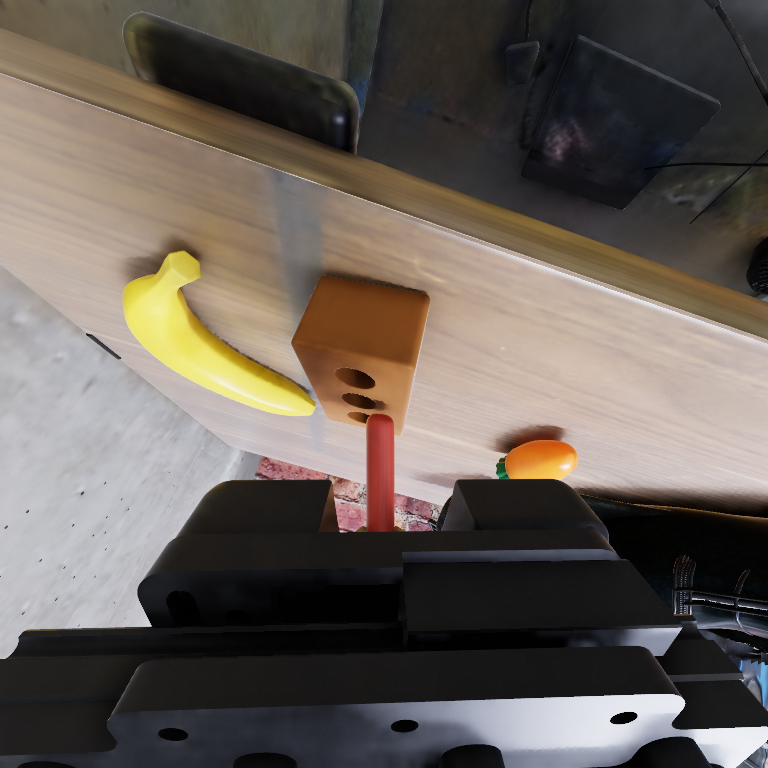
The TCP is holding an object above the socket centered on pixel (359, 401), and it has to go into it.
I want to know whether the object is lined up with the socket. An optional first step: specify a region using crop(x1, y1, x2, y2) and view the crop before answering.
crop(270, 340, 470, 540)
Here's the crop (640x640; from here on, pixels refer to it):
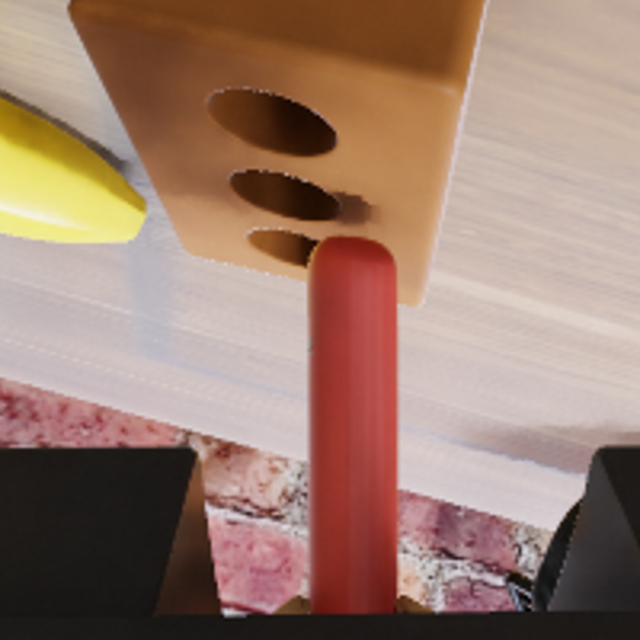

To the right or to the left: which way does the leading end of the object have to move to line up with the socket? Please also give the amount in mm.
13.1 mm left

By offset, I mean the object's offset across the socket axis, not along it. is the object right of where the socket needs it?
yes

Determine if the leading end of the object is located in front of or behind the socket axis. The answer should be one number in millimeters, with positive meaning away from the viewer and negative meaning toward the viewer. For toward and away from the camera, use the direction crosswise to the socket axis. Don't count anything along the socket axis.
-3.0

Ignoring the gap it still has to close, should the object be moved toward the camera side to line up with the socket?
No

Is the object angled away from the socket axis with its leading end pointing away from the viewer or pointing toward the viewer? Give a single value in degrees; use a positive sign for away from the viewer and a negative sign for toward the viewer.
-4

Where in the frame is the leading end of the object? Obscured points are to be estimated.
[352, 238]

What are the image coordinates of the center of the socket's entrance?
[284, 196]

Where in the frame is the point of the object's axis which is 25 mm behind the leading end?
[341, 389]

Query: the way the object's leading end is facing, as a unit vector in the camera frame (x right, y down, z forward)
[0.07, -0.94, 0.35]

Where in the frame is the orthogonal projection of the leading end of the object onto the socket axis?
[276, 223]

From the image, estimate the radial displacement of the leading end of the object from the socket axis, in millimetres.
13.4
